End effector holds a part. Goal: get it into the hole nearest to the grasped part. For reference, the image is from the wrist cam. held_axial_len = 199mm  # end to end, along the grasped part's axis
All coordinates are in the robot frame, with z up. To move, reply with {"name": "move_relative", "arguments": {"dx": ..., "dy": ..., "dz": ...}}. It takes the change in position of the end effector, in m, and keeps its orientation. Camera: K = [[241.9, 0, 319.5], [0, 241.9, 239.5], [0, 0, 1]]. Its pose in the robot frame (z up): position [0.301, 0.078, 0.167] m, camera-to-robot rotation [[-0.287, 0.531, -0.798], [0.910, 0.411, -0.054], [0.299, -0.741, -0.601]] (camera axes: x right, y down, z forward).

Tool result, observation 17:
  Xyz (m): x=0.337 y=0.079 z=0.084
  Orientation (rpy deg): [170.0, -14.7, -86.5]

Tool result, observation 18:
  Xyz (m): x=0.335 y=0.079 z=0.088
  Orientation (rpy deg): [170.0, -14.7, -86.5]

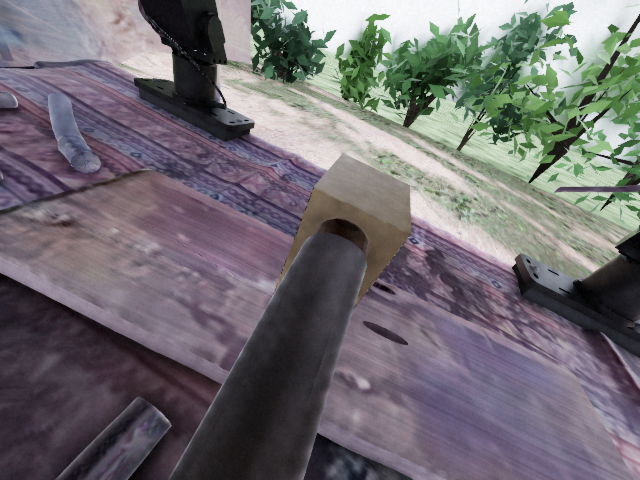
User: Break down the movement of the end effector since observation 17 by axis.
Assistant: x=-0.002 y=0.000 z=0.004

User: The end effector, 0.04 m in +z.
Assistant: {"name": "move_relative", "arguments": {"dx": 0.000, "dy": 0.000, "dz": 0.040}}

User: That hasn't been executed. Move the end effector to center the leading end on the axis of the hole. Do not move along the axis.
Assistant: {"name": "move_relative", "arguments": {"dx": 0.000, "dy": 0.001, "dz": -0.011}}
